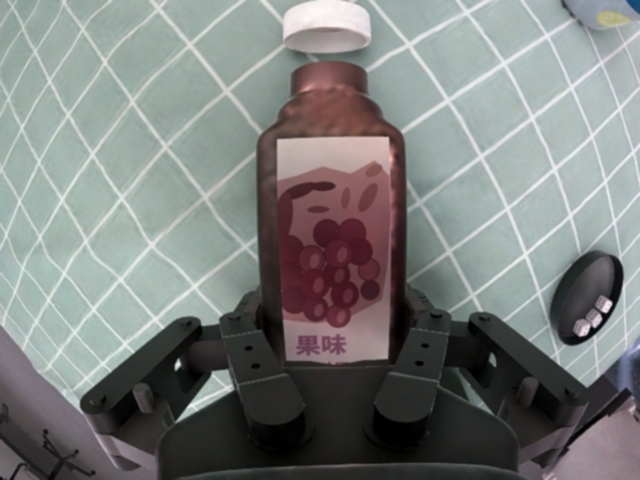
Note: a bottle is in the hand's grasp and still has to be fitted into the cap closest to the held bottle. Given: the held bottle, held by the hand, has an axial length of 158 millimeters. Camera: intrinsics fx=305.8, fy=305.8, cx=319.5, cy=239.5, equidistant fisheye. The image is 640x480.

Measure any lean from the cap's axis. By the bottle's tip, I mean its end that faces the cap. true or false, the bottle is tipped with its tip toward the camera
false
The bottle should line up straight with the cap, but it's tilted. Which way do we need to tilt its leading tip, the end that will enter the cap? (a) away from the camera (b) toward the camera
b
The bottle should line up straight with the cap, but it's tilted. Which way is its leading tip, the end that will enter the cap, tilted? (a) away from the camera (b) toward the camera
a
